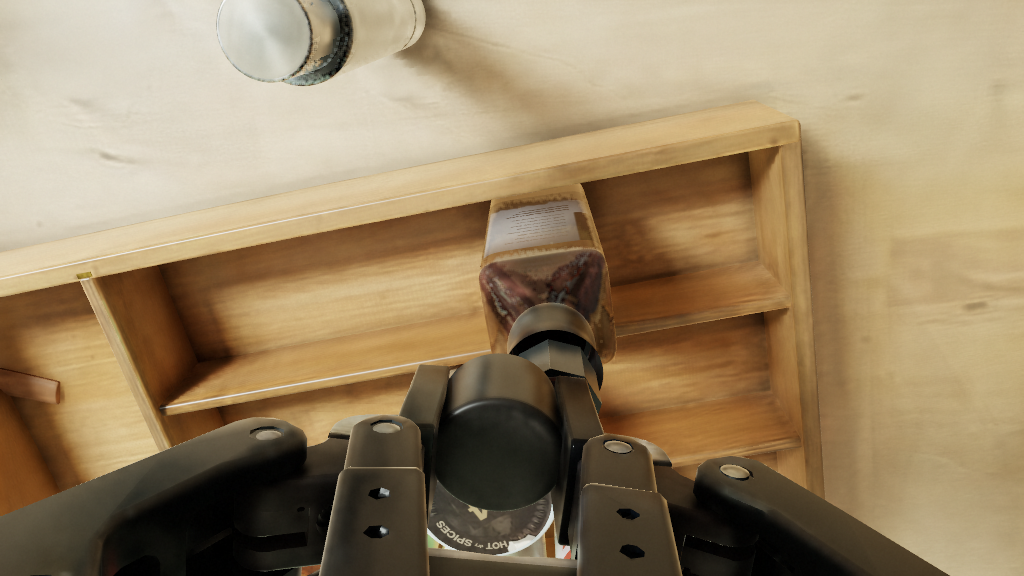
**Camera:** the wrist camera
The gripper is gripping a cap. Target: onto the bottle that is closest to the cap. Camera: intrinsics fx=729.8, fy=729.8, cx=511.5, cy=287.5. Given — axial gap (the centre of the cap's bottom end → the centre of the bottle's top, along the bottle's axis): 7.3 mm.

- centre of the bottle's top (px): (555, 409)
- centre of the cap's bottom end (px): (499, 404)
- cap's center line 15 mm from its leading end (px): (498, 442)
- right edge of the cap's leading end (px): (557, 403)
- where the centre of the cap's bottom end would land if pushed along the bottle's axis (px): (500, 388)
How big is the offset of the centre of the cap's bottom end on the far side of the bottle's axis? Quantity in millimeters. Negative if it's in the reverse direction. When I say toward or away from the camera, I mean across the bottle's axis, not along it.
-6
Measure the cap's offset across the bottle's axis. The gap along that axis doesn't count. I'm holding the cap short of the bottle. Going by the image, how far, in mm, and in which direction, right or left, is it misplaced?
13 mm, left
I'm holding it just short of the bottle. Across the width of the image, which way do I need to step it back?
To the right.
